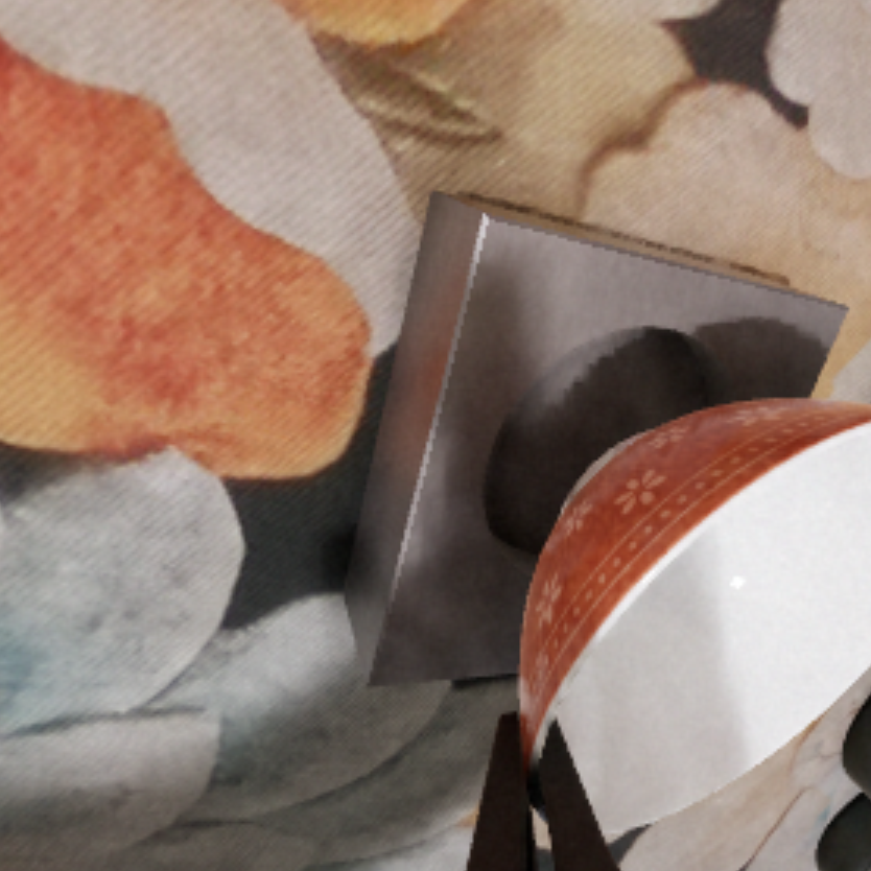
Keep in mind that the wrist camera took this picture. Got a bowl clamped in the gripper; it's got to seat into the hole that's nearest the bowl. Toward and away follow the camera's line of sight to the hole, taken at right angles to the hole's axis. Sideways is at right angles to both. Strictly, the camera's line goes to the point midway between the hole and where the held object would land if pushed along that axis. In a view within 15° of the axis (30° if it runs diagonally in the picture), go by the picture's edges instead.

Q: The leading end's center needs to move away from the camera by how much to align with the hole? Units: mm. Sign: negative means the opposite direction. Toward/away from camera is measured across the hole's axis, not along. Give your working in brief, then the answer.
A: Leading end at (633, 502), hole at (620, 466)
Gap along the axis ≈ 4.6 mm
Pushed straight in, it lands at (623, 493)
Its miss has a component of 21.5 px farther from the camera
Scale that way ≈ 2.82 px/mm
Offset = 21.5 / 2.82 = 7.6 mm
Final answer: -7.6
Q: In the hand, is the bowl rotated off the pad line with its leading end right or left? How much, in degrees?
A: 22 deg left
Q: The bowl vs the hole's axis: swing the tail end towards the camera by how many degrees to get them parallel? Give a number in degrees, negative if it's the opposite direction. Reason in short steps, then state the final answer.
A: If it were straight, the bowl would be seen about 46° from end-on
It's seen about 56° from end-on
Its tail end leans 56 - 46 = 10° farther from the camera, so its leading end points closer to the camera
Final answer: 10
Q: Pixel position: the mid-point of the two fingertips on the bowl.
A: (528, 726)
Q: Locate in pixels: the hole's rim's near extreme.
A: (532, 381)
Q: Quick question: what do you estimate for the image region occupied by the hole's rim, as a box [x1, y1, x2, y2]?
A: [483, 327, 738, 586]
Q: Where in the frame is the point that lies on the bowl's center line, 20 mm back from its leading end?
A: (683, 555)
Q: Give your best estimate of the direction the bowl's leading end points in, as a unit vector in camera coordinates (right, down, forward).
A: [-0.46, -0.51, 0.73]
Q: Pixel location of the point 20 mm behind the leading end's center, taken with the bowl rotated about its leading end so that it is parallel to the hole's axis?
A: (679, 547)
